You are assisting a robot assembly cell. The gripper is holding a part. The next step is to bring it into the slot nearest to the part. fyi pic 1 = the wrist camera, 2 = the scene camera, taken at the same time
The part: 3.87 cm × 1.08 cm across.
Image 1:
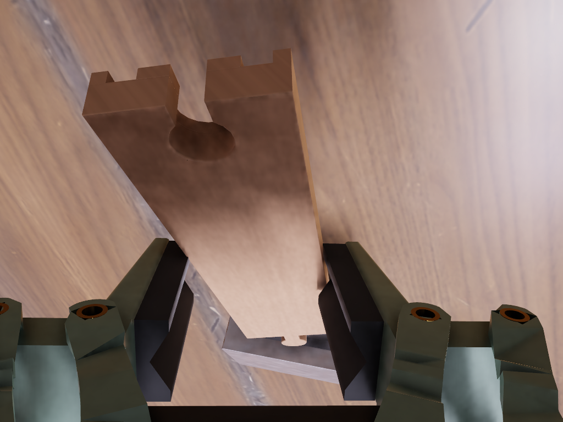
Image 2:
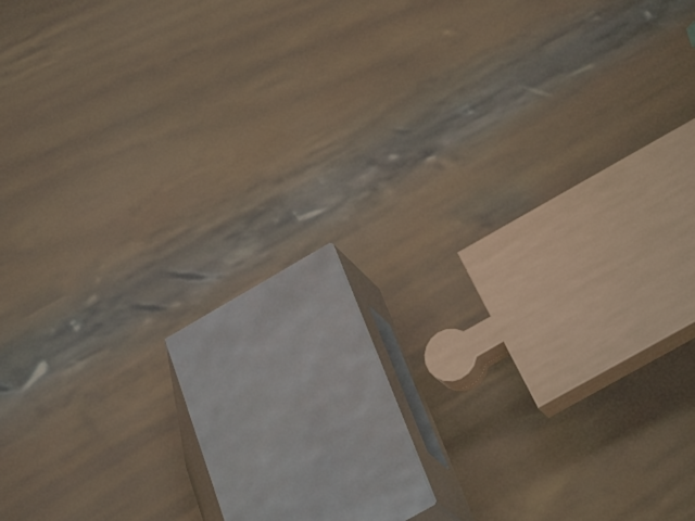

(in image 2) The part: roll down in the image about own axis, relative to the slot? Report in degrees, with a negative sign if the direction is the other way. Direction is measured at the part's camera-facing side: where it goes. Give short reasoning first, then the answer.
Across its leading end, its midline runs from [425, 357] to [441, 388]
Matched to the slot, that would run from [426, 358] to [439, 387]
So it's rolled about 13° down in the image
Answer: 13

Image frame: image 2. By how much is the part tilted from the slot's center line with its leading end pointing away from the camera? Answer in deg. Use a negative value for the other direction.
-3

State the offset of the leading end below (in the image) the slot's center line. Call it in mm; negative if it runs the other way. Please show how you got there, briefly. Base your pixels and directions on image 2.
Leading end at [433, 373], slot at [408, 386]
Gap along the axis ≈ 7.0 mm
Pushed straight in, it lands at [405, 388]
Its miss has a component of 0.7 px down in the image
Scale that way ≈ 4.66 px/mm
Offset = 0.7 / 4.66 = 0.2 mm
Answer: 0.2

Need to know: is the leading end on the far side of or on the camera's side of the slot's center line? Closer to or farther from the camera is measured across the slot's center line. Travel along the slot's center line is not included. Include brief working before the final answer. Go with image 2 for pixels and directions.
Image 2: leading end at [433, 373], slot at [408, 386]
Image 1: leading end at [295, 334], slot at [293, 331]
Let g be the gap along the axis, d the offset away from image 2's camera, and s the offset downward in image 2
s ≈ 0.2 mm
In image 2 it looks 6.1 mm out along the axis: 0.98 g + 0.21 d = 6.1
In image 1 it looks -1.8 mm out along the axis: 0.25 g + 0.97 d - 0.08 s = -1.8
Solving: g = 7.0 mm, d = -3.6 mm
Answer: camera's side
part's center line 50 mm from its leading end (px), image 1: [279, 298]
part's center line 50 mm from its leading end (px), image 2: [639, 258]
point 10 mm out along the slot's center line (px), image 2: [447, 363]
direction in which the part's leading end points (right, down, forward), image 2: [-0.86, 0.49, 0.14]
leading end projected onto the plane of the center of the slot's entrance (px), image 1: [296, 338]
